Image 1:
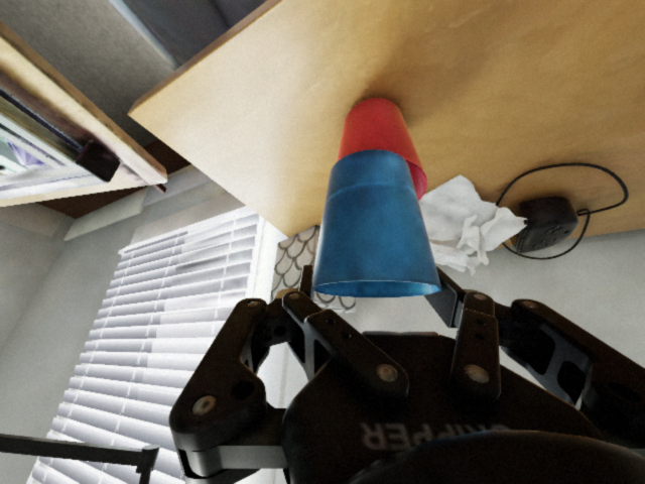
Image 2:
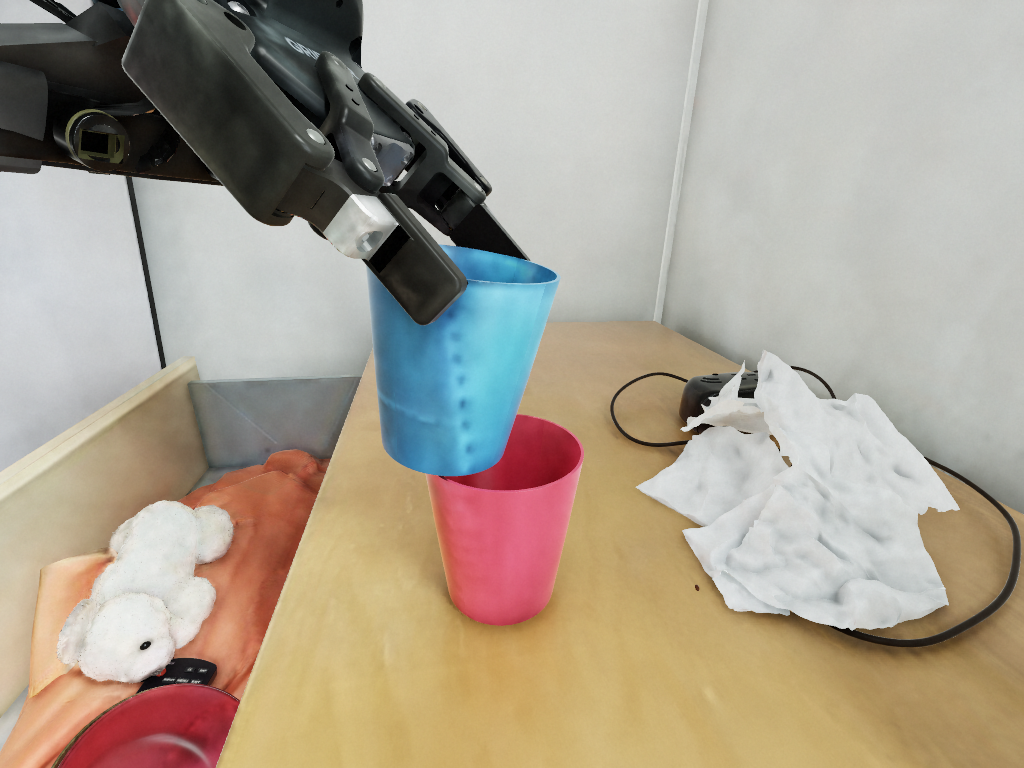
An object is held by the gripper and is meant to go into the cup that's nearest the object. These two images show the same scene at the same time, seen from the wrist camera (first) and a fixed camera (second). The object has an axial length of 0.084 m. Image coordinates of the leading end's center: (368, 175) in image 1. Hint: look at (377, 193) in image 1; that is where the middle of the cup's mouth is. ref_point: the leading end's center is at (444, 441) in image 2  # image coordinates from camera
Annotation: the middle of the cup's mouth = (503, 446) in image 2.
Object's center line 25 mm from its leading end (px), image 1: (369, 206)
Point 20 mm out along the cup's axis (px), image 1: (379, 213)
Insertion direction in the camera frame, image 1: [0.04, -0.89, 0.45]
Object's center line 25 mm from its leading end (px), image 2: (450, 393)
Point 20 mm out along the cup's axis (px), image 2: (503, 408)
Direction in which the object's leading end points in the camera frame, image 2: [-0.16, 0.91, 0.38]
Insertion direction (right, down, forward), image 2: [-0.02, 0.93, 0.36]
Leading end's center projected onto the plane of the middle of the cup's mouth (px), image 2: (444, 449)
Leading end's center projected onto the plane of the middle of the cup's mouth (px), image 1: (367, 171)

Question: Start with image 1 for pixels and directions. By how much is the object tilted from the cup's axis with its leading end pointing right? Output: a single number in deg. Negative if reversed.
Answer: +1.3

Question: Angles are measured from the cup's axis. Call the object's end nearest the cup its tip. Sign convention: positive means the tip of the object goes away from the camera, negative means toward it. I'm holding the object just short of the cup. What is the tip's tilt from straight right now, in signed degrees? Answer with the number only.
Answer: -7.8

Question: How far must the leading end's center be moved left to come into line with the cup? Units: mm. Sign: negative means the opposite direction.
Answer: -6.3

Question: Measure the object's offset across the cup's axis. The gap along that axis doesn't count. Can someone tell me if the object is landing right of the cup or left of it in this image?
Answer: It's landing left of it.

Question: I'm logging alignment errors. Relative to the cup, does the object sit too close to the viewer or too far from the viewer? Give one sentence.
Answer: It sits too close to the viewer.

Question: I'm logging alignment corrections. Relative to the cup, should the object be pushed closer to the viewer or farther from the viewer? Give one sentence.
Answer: It should be pushed farther from the viewer.

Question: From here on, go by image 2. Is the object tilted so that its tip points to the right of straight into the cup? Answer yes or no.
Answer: no
